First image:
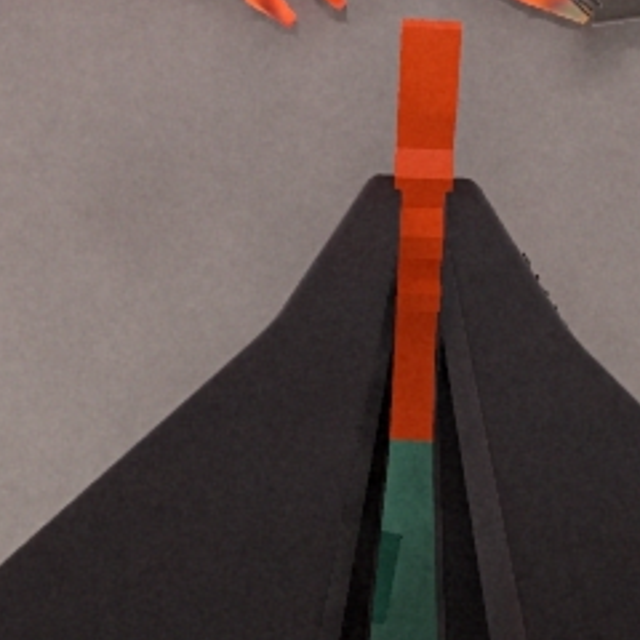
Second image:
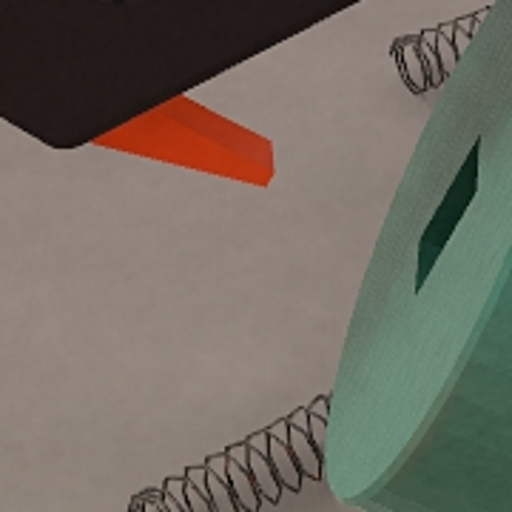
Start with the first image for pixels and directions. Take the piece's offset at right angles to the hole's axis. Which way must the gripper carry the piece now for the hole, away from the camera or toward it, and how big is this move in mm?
Toward the camera, 4.2 mm.

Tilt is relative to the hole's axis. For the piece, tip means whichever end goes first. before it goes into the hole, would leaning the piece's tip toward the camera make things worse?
no

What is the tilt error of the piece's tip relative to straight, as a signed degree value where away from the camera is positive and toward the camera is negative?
+7°

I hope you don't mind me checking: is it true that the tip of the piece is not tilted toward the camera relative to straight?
Yes

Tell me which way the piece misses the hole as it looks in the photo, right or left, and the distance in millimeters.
Right, 3.4 millimeters

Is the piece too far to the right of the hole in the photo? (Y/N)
Y

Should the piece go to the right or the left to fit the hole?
It should go to the left.

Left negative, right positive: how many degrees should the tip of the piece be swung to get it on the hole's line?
-5°

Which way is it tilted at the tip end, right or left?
right

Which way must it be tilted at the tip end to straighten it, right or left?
left

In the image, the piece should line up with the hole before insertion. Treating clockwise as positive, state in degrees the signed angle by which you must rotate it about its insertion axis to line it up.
+8°
